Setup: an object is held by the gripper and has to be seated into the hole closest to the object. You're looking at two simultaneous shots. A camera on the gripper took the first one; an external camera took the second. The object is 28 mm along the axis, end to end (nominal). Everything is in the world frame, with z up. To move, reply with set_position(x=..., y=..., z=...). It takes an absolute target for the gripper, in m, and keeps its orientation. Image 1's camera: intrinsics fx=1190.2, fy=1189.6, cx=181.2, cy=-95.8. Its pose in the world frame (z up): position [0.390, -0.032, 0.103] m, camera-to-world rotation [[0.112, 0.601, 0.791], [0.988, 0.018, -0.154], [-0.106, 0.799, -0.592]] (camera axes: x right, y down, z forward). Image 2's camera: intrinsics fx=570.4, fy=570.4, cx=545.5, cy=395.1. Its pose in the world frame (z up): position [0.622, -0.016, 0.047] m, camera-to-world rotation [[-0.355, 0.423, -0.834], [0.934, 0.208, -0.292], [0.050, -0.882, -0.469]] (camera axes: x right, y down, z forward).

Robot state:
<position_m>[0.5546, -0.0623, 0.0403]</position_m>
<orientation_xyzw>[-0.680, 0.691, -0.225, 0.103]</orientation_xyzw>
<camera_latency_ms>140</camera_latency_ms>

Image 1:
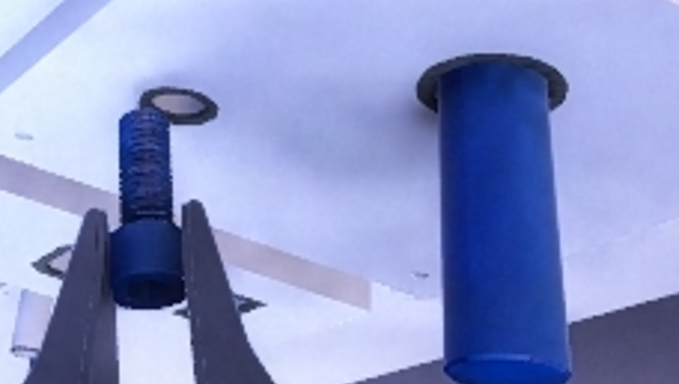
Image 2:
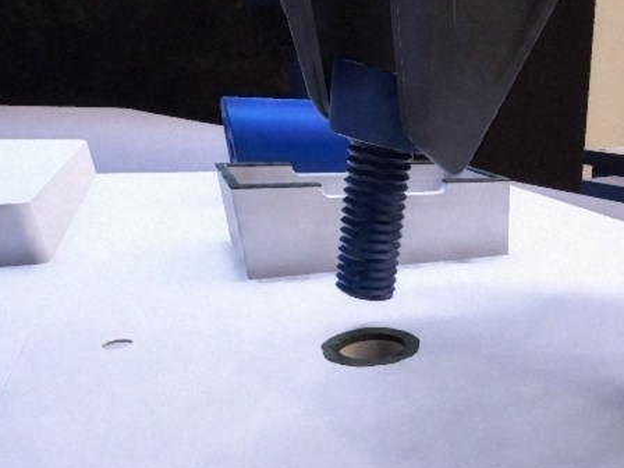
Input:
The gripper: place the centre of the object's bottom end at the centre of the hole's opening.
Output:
set_position(x=0.5598, y=-0.0581, z=0.0348)
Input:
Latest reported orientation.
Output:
[-0.680, 0.691, -0.225, 0.103]
